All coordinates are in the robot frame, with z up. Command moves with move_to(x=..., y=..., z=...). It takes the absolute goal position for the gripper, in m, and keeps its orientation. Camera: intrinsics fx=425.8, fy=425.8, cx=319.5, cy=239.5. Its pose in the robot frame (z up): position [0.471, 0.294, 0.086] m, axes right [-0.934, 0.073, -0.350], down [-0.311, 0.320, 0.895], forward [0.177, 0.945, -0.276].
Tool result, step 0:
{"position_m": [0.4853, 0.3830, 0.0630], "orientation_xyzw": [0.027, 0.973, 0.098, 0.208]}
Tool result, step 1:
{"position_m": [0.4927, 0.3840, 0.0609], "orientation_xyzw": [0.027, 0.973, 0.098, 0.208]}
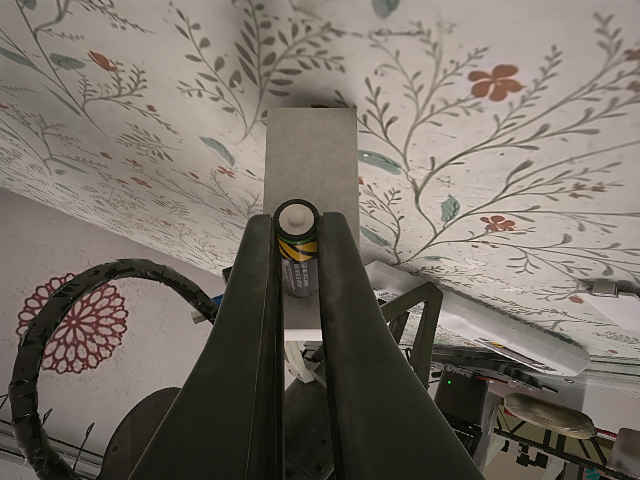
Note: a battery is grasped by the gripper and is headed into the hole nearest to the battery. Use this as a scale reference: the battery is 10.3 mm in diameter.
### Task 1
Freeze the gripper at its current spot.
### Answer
move_to(x=0.4927, y=0.3840, z=0.0609)
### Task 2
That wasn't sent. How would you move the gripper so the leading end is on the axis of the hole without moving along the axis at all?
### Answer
move_to(x=0.4948, y=0.3838, z=0.0589)
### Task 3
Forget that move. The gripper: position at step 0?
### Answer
[0.4853, 0.3830, 0.0630]
